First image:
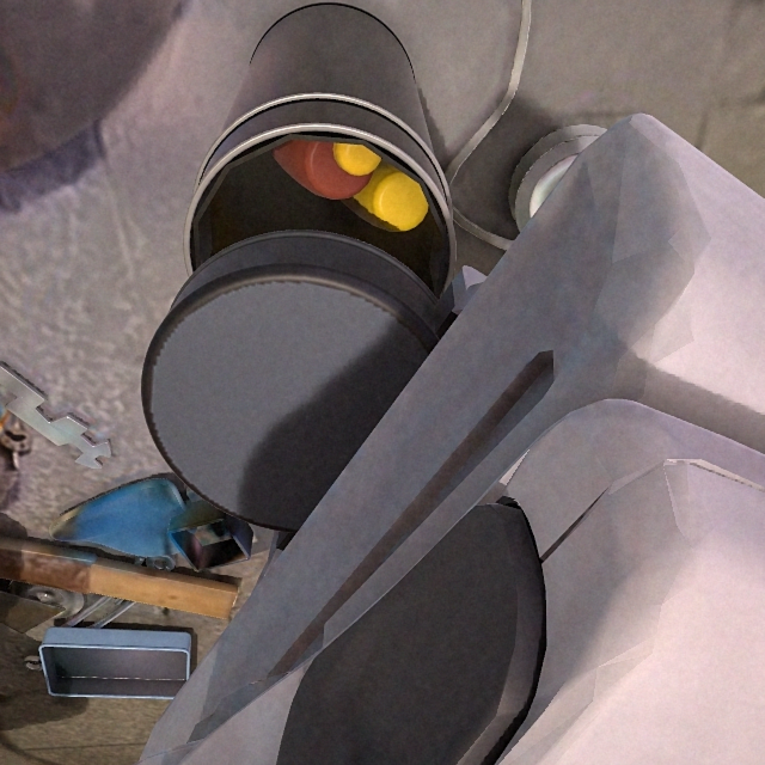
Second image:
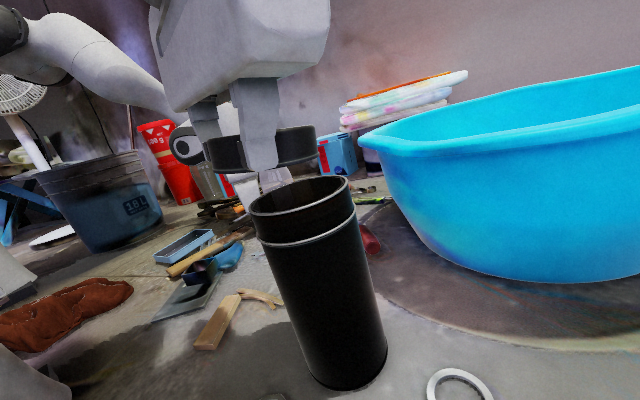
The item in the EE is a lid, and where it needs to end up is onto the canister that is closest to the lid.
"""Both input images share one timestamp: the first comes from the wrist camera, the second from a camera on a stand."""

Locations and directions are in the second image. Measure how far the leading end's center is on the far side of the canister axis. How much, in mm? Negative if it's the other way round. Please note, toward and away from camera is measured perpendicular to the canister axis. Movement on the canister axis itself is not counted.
13.6
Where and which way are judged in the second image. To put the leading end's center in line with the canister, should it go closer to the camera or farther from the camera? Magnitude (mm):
13.6 mm closer
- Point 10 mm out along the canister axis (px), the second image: (294,179)
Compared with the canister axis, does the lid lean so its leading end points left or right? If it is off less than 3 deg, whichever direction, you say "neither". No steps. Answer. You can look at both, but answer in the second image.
Left
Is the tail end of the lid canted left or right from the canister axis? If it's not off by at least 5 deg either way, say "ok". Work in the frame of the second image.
Right
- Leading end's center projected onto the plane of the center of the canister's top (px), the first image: (314,320)
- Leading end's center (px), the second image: (267,162)
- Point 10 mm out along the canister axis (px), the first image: (320,278)
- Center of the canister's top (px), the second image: (297,191)
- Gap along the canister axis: 26.6 mm
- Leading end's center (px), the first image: (311,371)
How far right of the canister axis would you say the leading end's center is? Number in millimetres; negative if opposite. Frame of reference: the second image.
-15.3
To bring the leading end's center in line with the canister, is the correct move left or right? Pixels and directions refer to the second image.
Right
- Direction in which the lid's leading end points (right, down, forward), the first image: [0.04, -0.52, 0.85]
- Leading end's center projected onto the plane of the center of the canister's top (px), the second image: (278,193)
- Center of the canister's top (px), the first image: (321,262)
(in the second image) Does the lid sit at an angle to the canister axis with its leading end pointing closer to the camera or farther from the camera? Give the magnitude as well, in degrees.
0 deg
